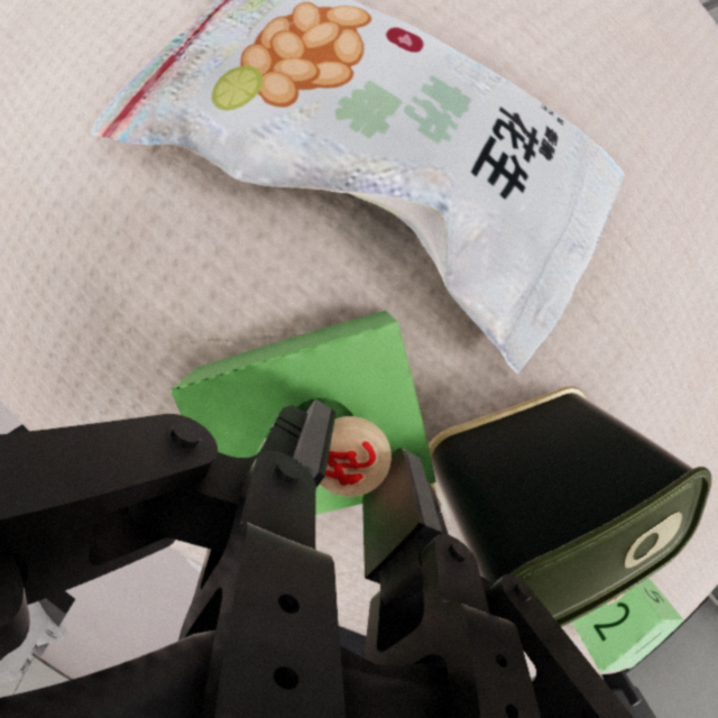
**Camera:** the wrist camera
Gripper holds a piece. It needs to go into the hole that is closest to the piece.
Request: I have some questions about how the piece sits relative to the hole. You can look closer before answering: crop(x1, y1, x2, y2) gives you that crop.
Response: crop(260, 330, 470, 540)
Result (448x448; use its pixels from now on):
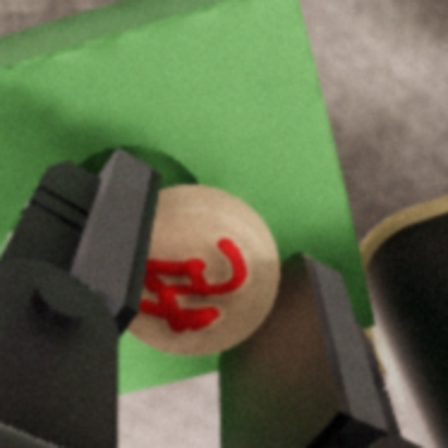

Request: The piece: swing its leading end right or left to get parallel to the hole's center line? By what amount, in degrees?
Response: 1.9 deg left

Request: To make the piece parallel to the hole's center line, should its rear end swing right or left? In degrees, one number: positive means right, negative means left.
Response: 1.9

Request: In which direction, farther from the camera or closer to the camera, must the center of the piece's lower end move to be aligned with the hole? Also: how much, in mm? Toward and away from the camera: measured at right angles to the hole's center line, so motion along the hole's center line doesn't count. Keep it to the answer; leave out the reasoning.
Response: 2.2 mm farther

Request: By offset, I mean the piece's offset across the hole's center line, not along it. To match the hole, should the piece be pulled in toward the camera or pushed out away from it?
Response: Pushed out
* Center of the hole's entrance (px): (131, 216)
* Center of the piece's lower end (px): (190, 256)
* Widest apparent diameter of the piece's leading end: 160 px
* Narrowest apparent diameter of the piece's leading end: 142 px
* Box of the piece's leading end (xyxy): [110, 181, 271, 324]
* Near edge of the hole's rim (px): (130, 146)
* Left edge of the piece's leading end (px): (110, 255)
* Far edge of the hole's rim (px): (134, 281)
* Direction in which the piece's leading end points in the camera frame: [-0.03, -0.20, 0.98]

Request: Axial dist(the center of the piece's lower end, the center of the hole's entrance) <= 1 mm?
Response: No
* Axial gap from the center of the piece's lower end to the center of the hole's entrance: 18.0 mm
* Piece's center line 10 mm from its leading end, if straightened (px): (194, 291)
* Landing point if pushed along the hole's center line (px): (186, 204)
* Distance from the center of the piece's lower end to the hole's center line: 9.4 mm
